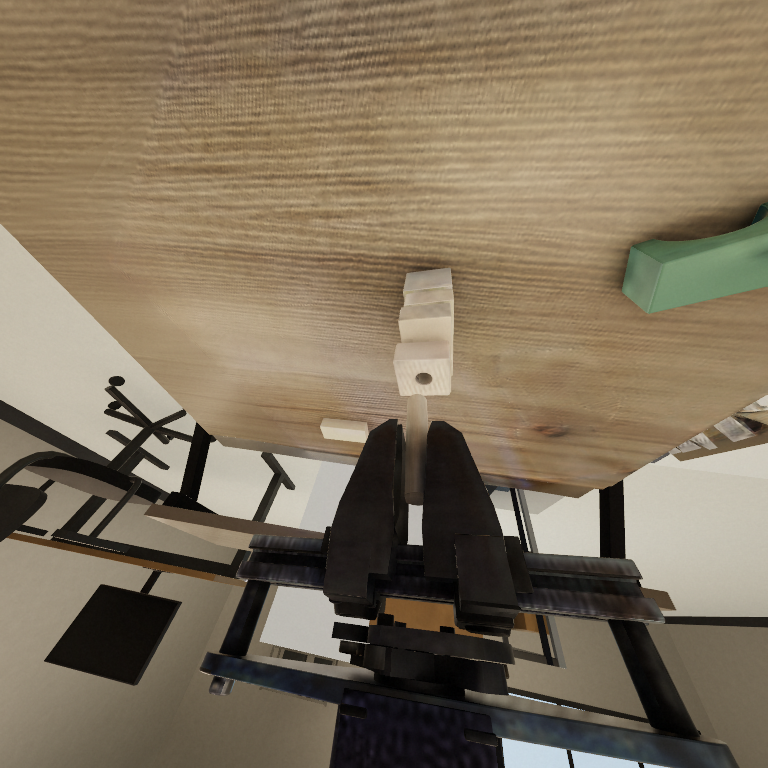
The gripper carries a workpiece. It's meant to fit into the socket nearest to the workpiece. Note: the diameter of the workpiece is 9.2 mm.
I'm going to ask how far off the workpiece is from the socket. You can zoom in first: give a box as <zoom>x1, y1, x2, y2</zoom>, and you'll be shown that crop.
<zoom>360, 320, 510, 470</zoom>
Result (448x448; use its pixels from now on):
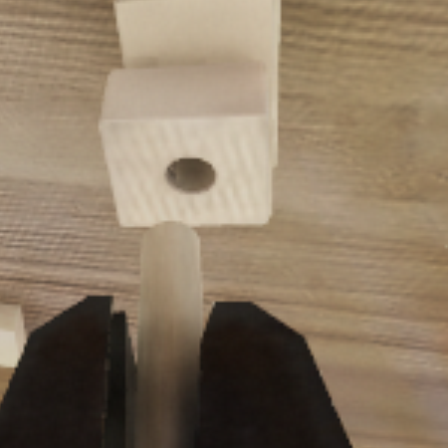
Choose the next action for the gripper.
Tilt the workpiece's tail end 3 deg left and 7 deg farther from the camera, pivoting on its leading end. Shift the workpiece 2.7 mm right and 8.6 mm farther from the camera. Then push it straight in.
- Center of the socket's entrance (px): (190, 177)
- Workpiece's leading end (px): (170, 241)
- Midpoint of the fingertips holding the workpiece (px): (169, 356)
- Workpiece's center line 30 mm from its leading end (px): (170, 399)
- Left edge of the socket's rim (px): (165, 175)
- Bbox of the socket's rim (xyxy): [165, 158, 216, 194]
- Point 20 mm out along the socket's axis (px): (186, 258)
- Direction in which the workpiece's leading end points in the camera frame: [0.11, -0.63, 0.77]
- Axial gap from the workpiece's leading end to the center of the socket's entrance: 23.6 mm
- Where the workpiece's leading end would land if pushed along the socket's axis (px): (178, 143)
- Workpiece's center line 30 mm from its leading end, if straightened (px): (158, 413)
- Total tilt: 8 deg
